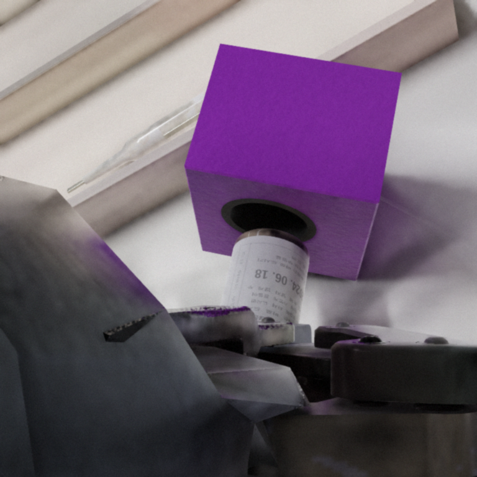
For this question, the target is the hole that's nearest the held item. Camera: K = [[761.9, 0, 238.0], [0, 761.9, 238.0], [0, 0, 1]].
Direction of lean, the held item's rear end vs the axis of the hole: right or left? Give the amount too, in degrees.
1 degree right
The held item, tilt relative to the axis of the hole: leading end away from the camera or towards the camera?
away
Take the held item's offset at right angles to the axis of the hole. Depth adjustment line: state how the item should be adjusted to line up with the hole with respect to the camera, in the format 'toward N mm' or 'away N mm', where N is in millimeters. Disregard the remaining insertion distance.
toward 1 mm
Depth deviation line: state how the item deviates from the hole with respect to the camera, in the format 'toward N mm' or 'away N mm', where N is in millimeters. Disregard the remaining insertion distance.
away 1 mm
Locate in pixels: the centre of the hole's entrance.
(268, 222)
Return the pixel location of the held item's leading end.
(272, 247)
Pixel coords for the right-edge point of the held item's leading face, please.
(309, 255)
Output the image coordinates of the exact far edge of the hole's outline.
(265, 237)
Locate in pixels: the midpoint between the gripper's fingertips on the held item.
(254, 357)
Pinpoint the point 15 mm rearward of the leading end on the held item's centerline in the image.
(264, 288)
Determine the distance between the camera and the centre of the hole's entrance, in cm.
24.2 cm
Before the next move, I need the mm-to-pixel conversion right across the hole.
3.2
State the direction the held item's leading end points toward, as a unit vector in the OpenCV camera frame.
[0.19, -0.82, 0.53]
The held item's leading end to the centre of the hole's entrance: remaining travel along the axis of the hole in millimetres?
8 mm
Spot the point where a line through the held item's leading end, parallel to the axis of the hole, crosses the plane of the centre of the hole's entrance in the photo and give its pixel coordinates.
(277, 225)
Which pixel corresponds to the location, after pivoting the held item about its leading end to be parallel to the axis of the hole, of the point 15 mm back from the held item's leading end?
(262, 291)
